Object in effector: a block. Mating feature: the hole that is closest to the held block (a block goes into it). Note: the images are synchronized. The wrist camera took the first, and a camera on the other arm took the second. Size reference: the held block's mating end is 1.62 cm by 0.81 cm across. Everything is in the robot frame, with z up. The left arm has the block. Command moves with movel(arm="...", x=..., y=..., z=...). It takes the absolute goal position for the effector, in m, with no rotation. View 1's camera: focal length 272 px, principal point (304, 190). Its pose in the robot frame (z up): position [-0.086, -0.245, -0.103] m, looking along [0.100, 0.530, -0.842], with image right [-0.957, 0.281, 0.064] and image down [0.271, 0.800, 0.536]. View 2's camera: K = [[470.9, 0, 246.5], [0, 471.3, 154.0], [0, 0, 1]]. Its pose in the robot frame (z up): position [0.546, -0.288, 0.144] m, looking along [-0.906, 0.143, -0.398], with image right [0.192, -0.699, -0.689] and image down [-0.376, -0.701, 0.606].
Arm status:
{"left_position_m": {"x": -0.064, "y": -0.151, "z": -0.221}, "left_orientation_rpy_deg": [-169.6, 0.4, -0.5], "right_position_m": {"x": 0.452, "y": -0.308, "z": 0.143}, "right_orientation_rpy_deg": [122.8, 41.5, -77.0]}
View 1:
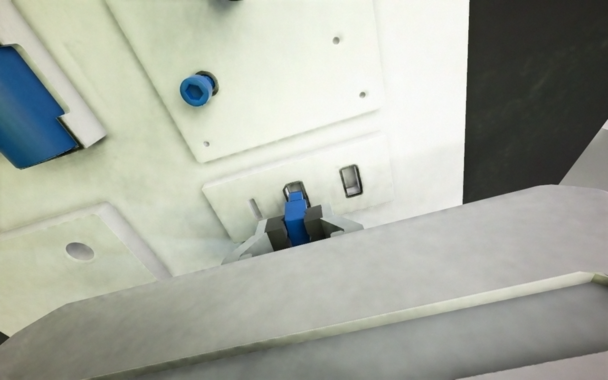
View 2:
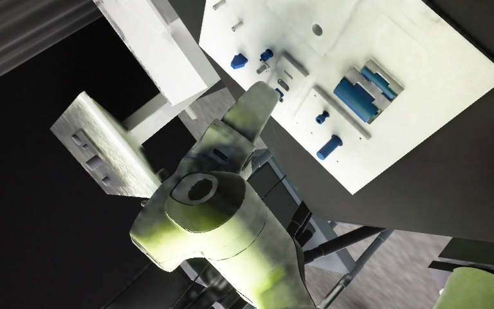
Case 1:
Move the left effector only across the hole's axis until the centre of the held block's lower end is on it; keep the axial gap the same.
movel(arm="left", x=-0.063, y=-0.146, z=-0.221)

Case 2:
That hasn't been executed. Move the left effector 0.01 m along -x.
movel(arm="left", x=-0.074, y=-0.151, z=-0.221)
